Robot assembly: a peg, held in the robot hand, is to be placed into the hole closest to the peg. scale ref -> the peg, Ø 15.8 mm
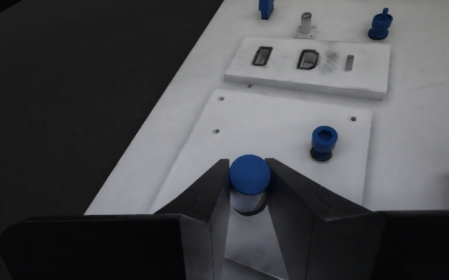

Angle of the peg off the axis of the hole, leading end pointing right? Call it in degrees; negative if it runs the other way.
-7
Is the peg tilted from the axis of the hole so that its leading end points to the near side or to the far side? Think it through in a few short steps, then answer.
Leading end at (243, 197)
30 mm back along its center line: (247, 185)
If it were straight, that would be at (234, 174)
The difference has a component of 14.0 px to the near side
At about 2.02 px/mm, that's 14.0 / 2.02 = 6.9 mm
Its back end leans asin(6.9 / 30) = 13° that way, so its leading end points to the far side
Answer: Far side
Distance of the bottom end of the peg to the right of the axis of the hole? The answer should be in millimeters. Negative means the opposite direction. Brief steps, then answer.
Leading end at (243, 197), hole at (249, 196)
Gap along the axis ≈ 2.7 mm
Pushed straight in, it lands at (244, 199)
Its miss has a component of 5.2 px left
Scale that way ≈ 1.78 px/mm
Offset = 5.2 / 1.78 = 2.9 mm
Answer: -2.9
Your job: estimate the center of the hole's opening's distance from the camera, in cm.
14.5 cm
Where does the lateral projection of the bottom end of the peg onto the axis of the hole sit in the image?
(248, 195)
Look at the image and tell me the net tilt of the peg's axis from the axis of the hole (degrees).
15
